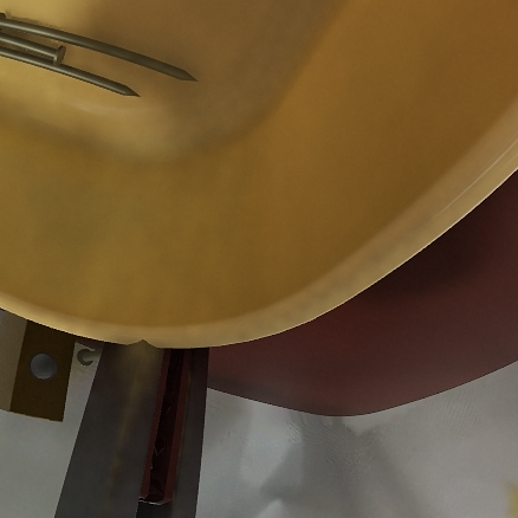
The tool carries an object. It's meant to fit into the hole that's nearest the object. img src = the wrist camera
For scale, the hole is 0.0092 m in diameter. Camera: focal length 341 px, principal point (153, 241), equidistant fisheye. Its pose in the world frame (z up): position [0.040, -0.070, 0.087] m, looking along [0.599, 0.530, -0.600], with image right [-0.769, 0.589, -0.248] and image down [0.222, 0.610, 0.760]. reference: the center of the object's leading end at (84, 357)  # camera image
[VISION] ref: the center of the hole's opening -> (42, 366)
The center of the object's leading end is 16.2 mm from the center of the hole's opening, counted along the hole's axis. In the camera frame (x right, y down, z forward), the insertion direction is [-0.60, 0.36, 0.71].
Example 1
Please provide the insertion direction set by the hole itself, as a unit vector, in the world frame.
[0.97, 0.24, 0.00]
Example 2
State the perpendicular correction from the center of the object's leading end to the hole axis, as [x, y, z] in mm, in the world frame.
[1.8, -7.4, 6.0]
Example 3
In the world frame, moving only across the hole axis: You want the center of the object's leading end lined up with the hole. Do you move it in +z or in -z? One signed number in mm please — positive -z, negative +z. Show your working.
Move down in the image ≈ 0.7 mm, along [-0.13, 0.54, 0.83]
Move away from the camera ≈ -9.6 mm, along [-0.20, 0.81, -0.56]
z: 0.7 × 0.83 + -9.6 × -0.56 = 6.0 mm
=> -6.0
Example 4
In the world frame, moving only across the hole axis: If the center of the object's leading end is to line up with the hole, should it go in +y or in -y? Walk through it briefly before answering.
Move down in the image ≈ 0.7 mm, along [-0.13, 0.54, 0.83]
Move away from the camera ≈ -9.6 mm, along [-0.20, 0.81, -0.56]
y: 0.7 × 0.54 + -9.6 × 0.81 = -7.4 mm
=> -y
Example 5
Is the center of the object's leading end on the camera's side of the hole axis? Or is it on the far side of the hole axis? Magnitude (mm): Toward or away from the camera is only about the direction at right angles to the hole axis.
Far side, 9.6 mm
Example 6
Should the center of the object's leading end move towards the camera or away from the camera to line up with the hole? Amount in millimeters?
Towards, 9.6 mm
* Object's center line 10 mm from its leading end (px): (98, 354)
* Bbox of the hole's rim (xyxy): [30, 353, 54, 379]
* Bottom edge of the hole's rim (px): (45, 378)
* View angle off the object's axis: 26 degrees
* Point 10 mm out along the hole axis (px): (52, 365)
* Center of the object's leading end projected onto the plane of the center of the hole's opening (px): (65, 360)
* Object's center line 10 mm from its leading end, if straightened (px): (98, 354)
